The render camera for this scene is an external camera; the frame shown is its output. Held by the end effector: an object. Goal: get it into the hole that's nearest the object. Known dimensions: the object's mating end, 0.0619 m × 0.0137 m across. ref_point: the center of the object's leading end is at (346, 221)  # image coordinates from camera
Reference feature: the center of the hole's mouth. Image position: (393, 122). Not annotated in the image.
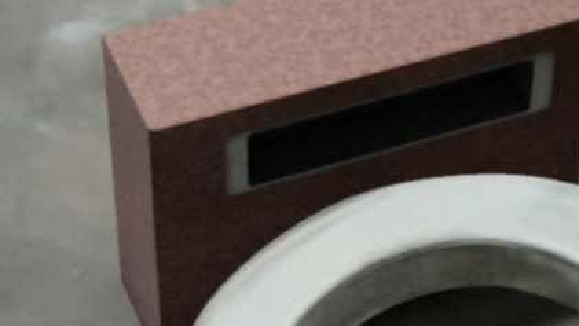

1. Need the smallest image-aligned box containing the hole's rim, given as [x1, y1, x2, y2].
[247, 58, 534, 187]
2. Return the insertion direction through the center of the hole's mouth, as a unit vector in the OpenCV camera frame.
[-0.40, -0.63, 0.66]
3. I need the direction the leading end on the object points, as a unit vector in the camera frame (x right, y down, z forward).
[-0.40, -0.64, 0.65]
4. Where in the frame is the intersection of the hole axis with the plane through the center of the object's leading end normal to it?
(449, 215)
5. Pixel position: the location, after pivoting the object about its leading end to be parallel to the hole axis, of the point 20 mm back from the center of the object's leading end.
(387, 295)
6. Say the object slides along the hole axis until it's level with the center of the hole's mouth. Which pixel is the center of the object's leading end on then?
(293, 125)
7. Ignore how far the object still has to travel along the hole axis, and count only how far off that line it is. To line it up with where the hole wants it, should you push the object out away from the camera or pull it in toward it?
Push out
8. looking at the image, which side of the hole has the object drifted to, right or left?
left
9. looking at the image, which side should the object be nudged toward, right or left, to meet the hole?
right
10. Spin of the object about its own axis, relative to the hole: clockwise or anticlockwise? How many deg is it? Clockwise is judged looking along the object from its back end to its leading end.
anticlockwise, 10 deg
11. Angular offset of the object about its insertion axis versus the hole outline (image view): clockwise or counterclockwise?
counterclockwise
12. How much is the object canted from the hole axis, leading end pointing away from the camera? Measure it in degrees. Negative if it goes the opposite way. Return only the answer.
-1
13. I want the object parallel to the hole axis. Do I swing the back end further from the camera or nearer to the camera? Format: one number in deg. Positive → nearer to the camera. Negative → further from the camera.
1
